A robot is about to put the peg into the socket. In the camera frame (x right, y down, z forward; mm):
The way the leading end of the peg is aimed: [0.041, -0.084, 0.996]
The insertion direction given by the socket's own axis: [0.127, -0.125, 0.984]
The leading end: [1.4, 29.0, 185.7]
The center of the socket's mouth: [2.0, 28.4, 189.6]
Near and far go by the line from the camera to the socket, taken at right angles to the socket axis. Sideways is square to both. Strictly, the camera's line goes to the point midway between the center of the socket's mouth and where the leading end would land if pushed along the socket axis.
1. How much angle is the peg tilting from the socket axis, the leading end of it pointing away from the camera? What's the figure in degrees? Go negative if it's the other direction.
4
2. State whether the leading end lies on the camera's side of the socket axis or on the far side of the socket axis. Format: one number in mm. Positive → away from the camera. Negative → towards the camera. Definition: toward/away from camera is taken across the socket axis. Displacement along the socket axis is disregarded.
0.1
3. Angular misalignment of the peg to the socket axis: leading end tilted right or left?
left
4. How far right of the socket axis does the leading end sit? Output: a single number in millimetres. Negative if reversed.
-0.1
